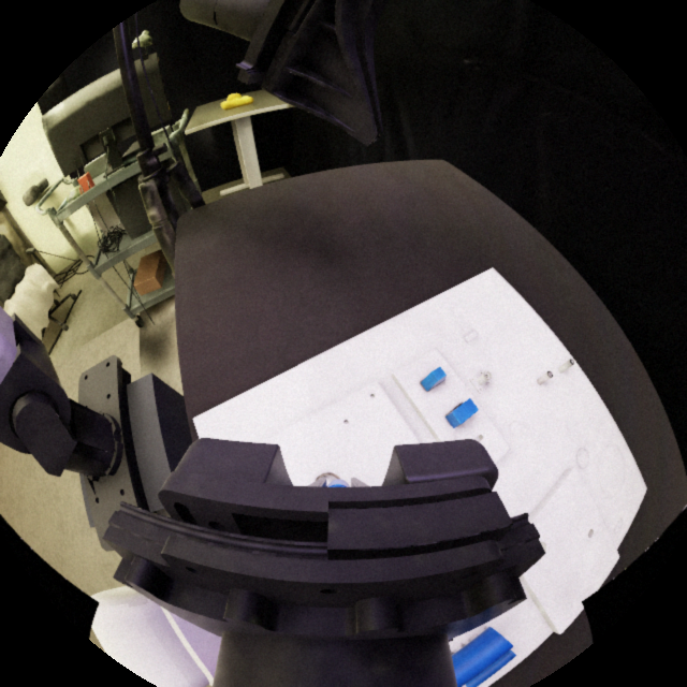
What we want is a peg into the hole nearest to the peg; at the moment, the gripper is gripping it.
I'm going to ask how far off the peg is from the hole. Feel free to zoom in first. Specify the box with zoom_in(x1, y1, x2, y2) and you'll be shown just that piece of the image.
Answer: zoom_in(300, 450, 410, 560)
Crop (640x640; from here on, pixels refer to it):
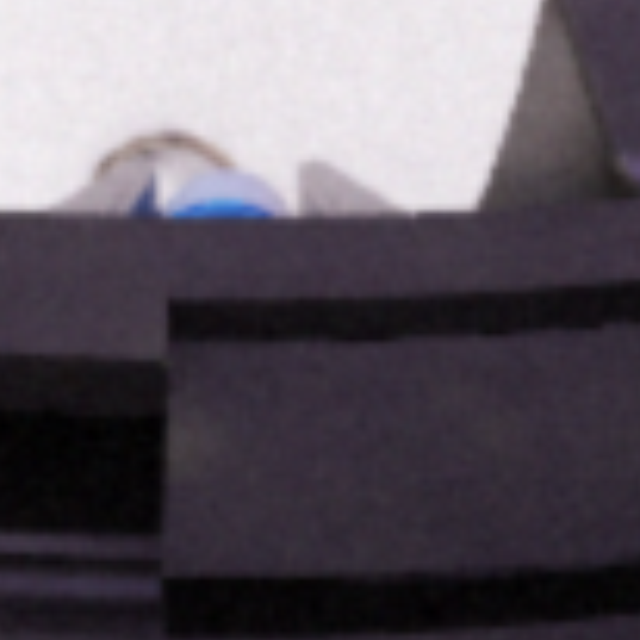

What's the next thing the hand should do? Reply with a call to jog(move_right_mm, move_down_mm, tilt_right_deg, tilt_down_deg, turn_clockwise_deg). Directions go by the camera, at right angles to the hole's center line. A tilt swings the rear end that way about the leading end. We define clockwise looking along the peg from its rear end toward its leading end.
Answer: jog(-7.6, -2.3, 0, -5, 0)

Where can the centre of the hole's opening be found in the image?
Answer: (166, 213)

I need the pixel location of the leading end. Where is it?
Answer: (226, 234)

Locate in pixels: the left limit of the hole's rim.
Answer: (96, 211)

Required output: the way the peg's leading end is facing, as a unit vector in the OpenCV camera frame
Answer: [-0.01, 0.43, 0.90]

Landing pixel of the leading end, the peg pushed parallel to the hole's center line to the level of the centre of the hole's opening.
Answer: (227, 232)
